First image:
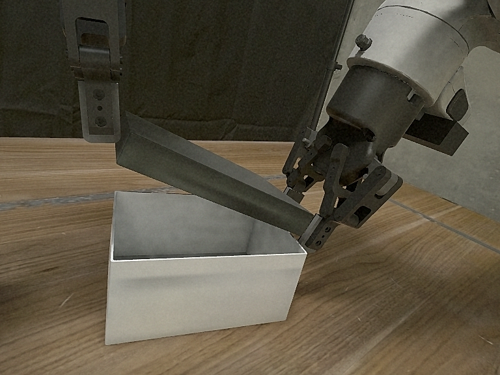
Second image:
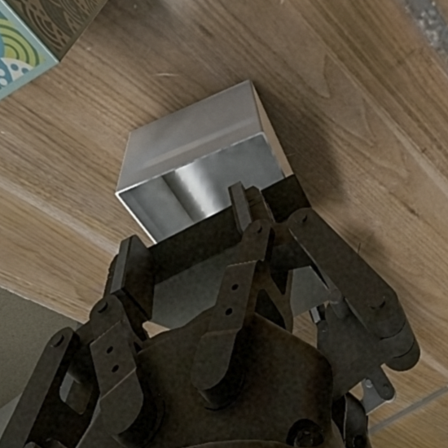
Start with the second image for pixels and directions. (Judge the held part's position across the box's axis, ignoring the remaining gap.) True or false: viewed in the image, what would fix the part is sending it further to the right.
False
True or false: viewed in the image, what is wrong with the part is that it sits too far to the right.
True
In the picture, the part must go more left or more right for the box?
More left
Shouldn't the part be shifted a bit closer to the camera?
No
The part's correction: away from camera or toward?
Away from the camera.
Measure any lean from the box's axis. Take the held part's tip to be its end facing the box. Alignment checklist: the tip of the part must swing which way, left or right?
right
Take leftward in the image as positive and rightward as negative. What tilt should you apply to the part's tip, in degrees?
-11°
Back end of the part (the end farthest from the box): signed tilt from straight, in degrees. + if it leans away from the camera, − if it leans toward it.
17°
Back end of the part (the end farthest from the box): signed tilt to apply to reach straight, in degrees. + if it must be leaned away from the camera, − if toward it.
-17°
